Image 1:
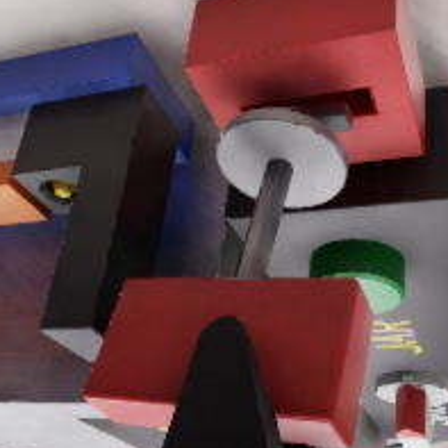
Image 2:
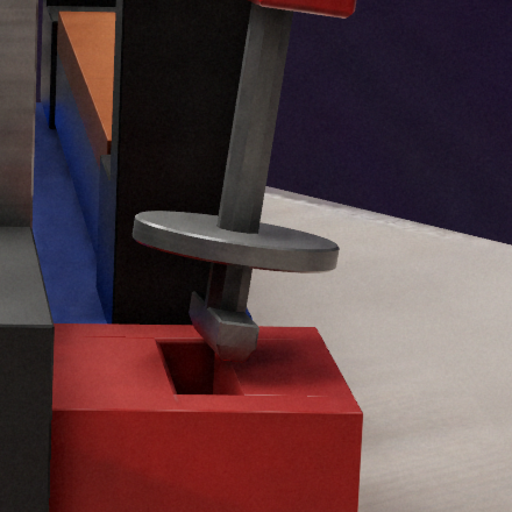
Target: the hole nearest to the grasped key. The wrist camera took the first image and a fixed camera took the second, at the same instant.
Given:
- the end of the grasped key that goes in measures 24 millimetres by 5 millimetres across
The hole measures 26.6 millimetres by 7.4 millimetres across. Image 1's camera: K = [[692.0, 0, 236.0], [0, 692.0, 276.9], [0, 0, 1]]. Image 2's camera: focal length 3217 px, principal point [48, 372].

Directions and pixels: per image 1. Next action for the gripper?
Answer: Tilt the grasped key's tail end 7.1° right and 5.0° away from the camera, pivoting on its leading end. Roll it 2.4° clockwise, as seen from its tail end. Shift the grasped key 2.6 mm right and 2.0 mm away from the camera. Then guide it straight in.
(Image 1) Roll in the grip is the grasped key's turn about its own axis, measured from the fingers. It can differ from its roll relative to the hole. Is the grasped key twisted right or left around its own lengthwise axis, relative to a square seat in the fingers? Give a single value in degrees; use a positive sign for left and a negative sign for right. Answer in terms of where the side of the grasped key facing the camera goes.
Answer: -6.2
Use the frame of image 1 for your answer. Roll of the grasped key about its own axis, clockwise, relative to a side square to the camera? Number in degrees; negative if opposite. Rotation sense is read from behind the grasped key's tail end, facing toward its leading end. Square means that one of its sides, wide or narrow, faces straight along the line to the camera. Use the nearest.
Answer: -29.4
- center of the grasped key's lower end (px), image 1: [295, 111]
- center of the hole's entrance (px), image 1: [308, 110]
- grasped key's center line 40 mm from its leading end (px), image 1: [250, 274]
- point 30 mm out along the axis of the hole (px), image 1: [296, 236]
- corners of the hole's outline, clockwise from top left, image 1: [242, 108], [369, 88], [376, 113], [254, 130]
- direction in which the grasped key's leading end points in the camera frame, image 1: [0.24, -0.84, 0.49]
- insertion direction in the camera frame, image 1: [0.12, -0.90, 0.42]
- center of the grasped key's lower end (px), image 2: [219, 346]
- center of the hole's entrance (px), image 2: [197, 365]
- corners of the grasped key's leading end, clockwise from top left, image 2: [188, 328], [222, 332], [251, 365], [215, 360]
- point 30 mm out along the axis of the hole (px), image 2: [207, 131]
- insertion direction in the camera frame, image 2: [-0.03, 0.97, 0.26]
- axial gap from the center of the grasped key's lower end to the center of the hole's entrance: 2.1 mm
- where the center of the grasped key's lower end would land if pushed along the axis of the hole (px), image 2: [218, 362]
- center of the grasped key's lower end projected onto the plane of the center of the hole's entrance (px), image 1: [296, 103]
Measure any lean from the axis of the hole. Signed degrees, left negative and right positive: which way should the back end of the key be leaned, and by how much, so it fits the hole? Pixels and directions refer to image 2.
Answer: -6.4°
